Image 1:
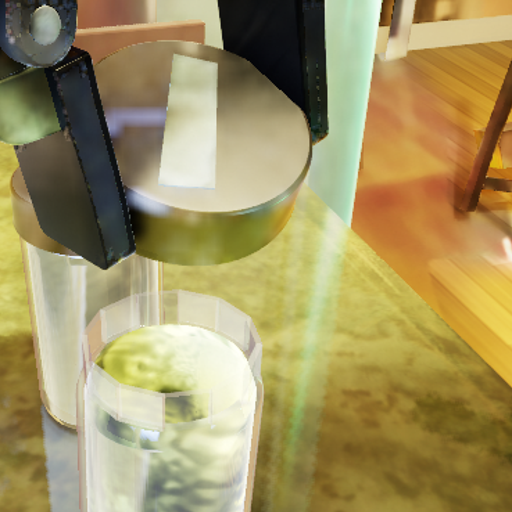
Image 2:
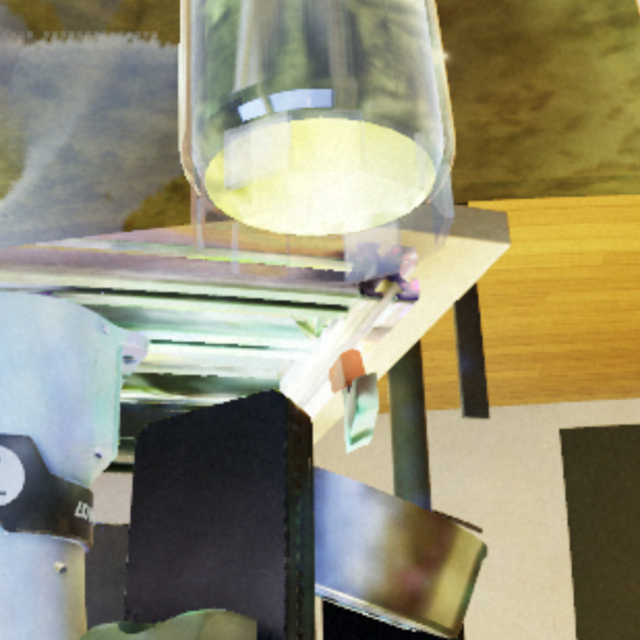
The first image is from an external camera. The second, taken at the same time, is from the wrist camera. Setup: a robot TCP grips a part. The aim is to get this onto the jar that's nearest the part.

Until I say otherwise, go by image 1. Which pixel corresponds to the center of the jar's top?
(171, 339)
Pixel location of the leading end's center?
(181, 172)
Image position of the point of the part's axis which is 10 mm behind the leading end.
(190, 134)
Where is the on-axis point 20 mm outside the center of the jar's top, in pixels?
(171, 261)
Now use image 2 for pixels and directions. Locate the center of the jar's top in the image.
(322, 232)
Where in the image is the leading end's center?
(332, 497)
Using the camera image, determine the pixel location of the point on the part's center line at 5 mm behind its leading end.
(320, 530)
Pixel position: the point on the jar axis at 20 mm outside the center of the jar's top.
(326, 357)
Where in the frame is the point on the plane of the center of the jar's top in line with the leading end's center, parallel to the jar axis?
(322, 238)
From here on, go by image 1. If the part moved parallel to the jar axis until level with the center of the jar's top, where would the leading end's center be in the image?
(179, 337)
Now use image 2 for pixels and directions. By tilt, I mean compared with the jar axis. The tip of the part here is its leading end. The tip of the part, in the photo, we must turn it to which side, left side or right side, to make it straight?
left
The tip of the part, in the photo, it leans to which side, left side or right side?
right
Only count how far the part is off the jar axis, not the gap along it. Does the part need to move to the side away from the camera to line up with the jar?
No
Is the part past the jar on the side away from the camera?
Yes
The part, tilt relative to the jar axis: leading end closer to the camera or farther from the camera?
Closer
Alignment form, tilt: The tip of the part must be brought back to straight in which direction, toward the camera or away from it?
The tip must be brought back 4.4° away from the camera.
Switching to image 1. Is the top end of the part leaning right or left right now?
Right
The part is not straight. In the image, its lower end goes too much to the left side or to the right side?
left
